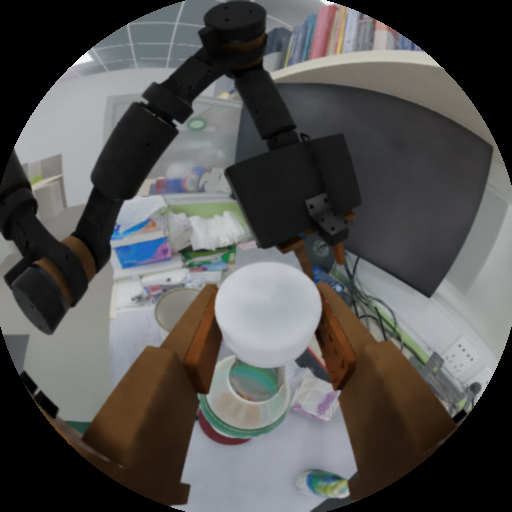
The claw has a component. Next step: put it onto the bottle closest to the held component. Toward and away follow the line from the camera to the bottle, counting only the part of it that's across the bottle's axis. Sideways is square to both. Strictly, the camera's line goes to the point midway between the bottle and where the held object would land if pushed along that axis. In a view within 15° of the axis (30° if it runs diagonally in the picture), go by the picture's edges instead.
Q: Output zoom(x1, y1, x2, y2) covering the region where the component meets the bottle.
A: zoom(180, 260, 380, 460)
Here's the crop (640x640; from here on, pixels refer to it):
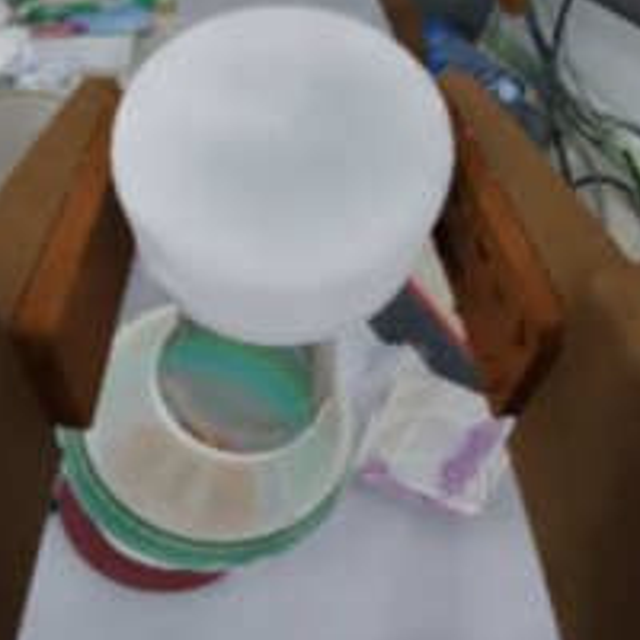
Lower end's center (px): (280,206)
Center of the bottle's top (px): (254,353)
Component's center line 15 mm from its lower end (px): (283,129)
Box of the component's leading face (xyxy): [135, 91, 424, 346]
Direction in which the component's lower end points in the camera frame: [0.04, 0.73, 0.68]
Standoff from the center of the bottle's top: 2.97 cm
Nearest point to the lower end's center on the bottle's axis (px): (309,247)
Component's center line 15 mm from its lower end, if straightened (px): (317,106)
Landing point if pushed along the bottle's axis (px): (235,321)
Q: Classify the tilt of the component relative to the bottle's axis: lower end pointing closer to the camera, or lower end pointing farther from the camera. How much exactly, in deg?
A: Farther, 14°
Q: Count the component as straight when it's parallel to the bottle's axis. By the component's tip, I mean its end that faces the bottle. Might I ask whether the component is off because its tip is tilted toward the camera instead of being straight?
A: No
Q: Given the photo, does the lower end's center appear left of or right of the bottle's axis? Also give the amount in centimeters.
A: Left, 0.44 cm
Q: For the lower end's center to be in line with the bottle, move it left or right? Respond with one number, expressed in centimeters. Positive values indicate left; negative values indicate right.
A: -0.44
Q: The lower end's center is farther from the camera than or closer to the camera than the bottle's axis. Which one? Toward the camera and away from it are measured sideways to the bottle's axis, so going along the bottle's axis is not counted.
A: Farther
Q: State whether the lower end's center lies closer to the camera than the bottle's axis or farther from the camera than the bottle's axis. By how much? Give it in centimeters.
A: Farther, 0.36 cm
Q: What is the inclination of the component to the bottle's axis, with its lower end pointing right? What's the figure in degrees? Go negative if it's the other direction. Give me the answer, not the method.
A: +7
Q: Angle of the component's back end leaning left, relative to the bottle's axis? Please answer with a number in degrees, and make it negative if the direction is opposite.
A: +7
